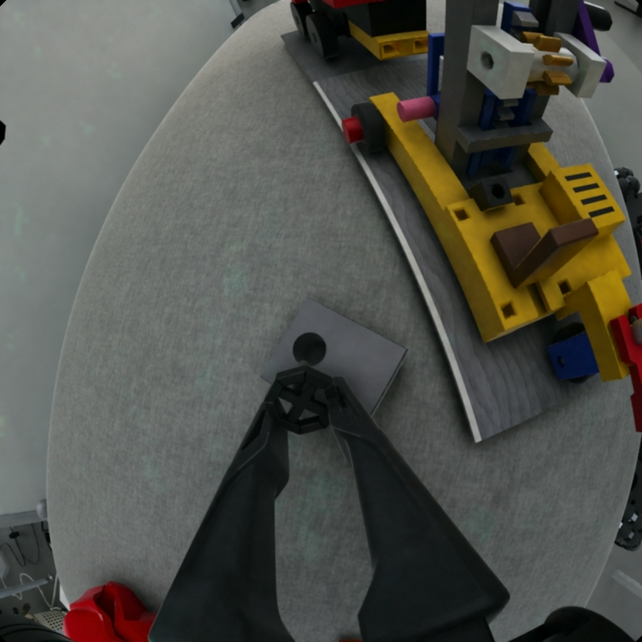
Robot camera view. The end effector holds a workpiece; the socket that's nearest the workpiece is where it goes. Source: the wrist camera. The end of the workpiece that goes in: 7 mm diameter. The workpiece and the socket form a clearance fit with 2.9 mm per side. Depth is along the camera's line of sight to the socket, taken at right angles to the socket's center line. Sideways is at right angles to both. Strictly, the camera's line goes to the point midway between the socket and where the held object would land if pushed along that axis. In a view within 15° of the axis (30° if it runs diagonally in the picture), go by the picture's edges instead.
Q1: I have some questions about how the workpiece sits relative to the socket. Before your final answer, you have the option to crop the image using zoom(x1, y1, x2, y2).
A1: zoom(220, 270, 360, 410)
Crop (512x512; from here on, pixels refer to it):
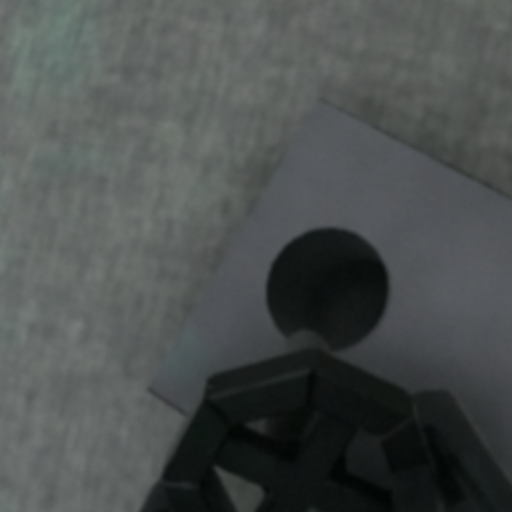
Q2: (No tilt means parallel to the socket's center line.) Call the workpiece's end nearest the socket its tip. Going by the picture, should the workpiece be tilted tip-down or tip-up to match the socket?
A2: tip-down
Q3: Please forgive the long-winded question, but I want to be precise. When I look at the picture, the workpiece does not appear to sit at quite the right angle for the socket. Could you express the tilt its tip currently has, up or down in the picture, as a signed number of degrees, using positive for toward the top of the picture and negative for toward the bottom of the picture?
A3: +21°
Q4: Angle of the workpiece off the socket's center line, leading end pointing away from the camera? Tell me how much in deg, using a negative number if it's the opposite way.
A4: 29
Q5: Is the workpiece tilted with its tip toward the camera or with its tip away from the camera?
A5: It's tilted 29° with its tip away from the camera.
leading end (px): [306, 341]
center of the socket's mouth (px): [326, 289]
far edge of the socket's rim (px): [274, 259]
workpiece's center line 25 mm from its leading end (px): [301, 475]
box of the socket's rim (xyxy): [266, 228, 388, 351]
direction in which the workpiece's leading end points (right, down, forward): [-0.04, -0.29, 0.95]
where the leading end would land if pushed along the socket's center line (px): [314, 345]
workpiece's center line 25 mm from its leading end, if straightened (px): [221, 300]
